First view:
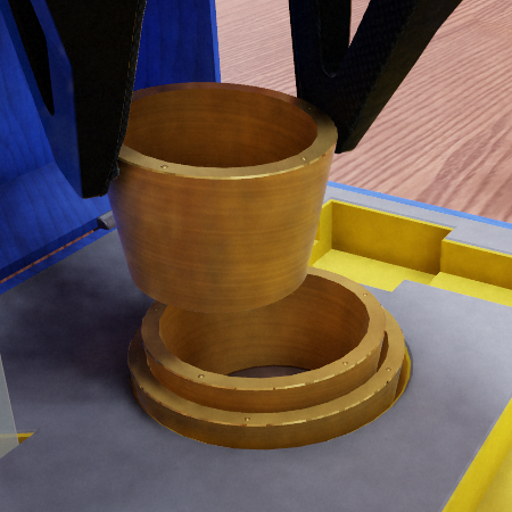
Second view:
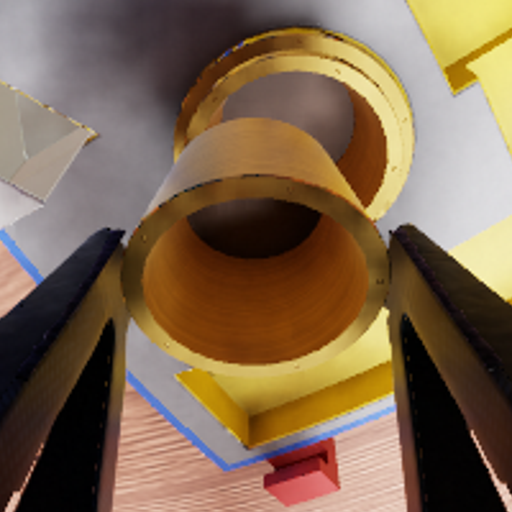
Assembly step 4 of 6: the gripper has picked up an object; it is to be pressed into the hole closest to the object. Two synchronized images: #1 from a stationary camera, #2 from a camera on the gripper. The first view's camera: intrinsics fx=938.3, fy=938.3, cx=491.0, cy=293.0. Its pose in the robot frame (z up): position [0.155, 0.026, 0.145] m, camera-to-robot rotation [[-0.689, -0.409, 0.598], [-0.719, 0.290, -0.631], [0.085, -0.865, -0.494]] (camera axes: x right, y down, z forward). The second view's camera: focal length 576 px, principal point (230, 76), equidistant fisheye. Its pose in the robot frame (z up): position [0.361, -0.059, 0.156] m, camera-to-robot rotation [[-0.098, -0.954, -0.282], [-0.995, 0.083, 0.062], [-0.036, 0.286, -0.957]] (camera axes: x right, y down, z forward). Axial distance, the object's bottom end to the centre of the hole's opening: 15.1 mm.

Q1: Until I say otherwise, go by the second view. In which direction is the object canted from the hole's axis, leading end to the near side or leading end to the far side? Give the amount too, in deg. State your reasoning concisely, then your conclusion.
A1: If it were straight, the object would be seen about 28° from end-on
It's seen about 32° from end-on
Its rear end leans 32 - 28 = 4° to the far side, so its leading end points to the near side
So: Near side, 4°
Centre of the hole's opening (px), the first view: (266, 319)
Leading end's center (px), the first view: (220, 266)
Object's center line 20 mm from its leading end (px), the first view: (218, 175)
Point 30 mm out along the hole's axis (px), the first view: (261, 189)
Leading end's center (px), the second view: (253, 193)
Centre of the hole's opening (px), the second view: (294, 162)
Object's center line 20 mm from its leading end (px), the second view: (255, 253)
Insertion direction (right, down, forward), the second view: [0.04, -0.29, 0.96]
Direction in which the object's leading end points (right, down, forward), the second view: [0.02, -0.35, 0.94]
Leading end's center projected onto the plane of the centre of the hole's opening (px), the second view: (253, 161)
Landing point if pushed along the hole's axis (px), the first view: (224, 330)
